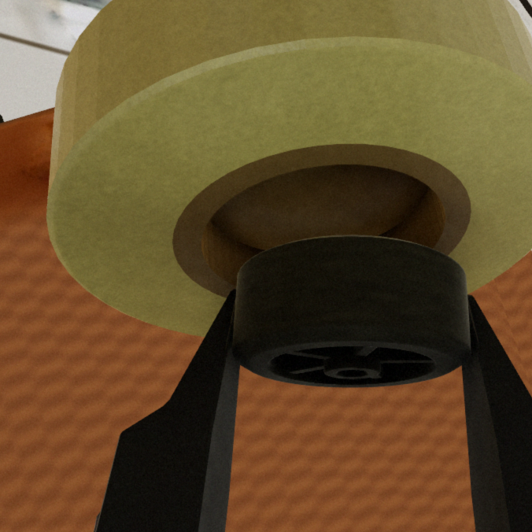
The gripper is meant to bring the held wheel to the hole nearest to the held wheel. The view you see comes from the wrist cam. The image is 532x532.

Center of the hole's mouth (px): (326, 241)
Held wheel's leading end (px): (352, 270)
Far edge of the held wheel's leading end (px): (358, 303)
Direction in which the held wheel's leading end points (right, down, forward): [-0.01, -0.94, 0.35]
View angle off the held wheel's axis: 68.5°
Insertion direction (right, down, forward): [-0.17, -0.88, 0.45]
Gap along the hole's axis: 7 mm
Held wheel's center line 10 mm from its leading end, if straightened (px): (361, 320)
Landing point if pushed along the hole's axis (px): (346, 238)
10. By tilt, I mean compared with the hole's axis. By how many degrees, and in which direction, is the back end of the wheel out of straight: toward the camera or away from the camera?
6.7°, away from the camera
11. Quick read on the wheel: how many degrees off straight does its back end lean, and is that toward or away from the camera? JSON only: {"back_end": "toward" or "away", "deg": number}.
{"back_end": "away", "deg": 6.7}
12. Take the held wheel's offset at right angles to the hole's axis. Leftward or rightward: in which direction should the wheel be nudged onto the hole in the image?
Leftward
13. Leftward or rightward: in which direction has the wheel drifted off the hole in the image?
Rightward
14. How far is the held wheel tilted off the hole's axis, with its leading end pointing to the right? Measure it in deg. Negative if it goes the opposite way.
+9.4
